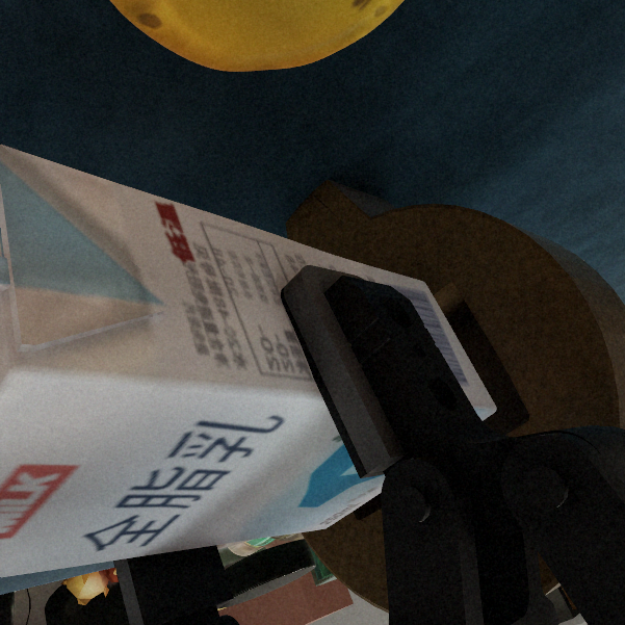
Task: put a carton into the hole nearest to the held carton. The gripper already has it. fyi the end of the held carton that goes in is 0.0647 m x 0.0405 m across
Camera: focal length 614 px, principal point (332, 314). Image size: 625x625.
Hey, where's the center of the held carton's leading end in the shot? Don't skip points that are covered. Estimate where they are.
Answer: (374, 409)
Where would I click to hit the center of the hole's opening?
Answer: (402, 406)
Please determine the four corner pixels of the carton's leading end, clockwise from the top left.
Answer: (280, 406), (425, 279), (502, 413), (326, 530)
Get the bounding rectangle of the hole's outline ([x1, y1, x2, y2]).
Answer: [304, 279, 535, 523]
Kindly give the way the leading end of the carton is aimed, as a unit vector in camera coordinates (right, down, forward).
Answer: [0.68, 0.15, 0.72]
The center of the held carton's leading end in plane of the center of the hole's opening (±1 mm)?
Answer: no
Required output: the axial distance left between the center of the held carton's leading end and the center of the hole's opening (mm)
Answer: 22.0 mm
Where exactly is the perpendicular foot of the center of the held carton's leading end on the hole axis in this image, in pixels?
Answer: (356, 409)
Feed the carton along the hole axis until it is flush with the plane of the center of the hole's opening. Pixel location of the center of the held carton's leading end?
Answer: (419, 406)
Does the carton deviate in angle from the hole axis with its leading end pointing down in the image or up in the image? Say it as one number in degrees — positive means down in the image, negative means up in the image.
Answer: 4
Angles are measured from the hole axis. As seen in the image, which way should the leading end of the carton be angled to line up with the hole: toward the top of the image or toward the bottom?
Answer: top
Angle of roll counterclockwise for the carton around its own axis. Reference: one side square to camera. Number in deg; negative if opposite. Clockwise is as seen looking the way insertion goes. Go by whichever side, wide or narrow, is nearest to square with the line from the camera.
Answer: 34
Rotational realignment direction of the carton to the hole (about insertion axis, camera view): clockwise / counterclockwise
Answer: clockwise
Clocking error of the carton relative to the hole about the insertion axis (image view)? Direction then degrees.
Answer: CCW 3 deg
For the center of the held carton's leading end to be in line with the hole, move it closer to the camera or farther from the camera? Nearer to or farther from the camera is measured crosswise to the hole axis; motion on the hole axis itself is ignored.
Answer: farther
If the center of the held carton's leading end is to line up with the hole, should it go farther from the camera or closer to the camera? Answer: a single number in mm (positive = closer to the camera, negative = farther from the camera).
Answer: -6.3
